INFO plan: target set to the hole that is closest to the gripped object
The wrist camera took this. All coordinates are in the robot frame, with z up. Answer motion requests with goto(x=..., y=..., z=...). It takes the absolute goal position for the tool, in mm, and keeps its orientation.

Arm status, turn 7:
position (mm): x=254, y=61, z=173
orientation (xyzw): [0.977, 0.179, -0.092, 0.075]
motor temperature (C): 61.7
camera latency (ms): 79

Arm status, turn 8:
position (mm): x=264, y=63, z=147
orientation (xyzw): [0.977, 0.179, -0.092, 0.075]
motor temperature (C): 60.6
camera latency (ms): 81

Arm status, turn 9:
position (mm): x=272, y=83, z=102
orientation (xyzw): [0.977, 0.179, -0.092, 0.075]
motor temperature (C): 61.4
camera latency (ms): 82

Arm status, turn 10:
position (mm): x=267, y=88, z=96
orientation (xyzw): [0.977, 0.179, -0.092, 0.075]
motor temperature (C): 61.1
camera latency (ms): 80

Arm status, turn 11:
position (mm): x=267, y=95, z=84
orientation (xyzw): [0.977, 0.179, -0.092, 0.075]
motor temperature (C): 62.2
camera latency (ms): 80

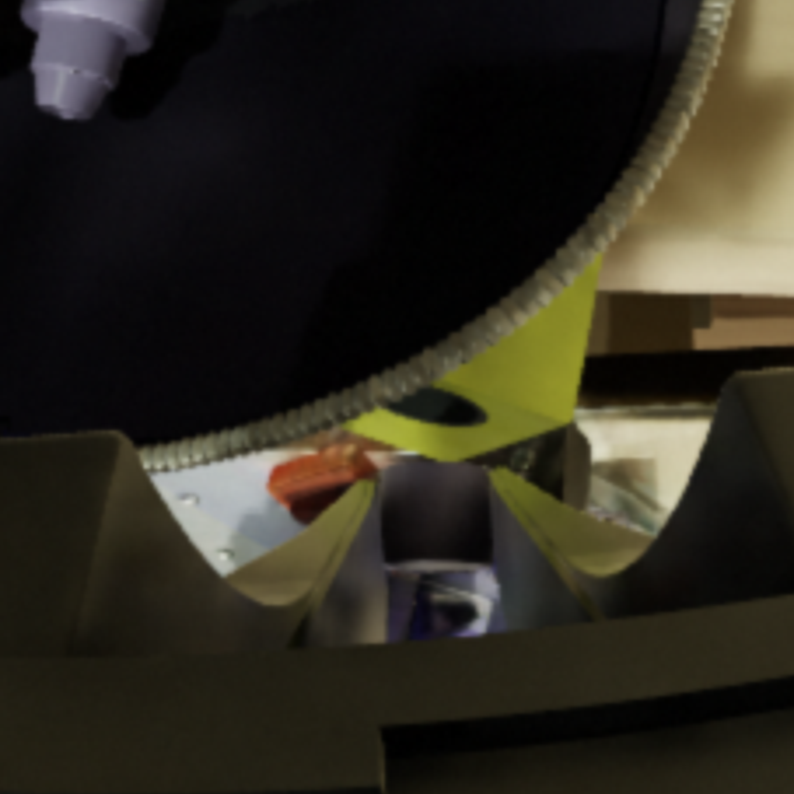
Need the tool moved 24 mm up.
goto(x=267, y=95, z=108)

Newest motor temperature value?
62.2 C
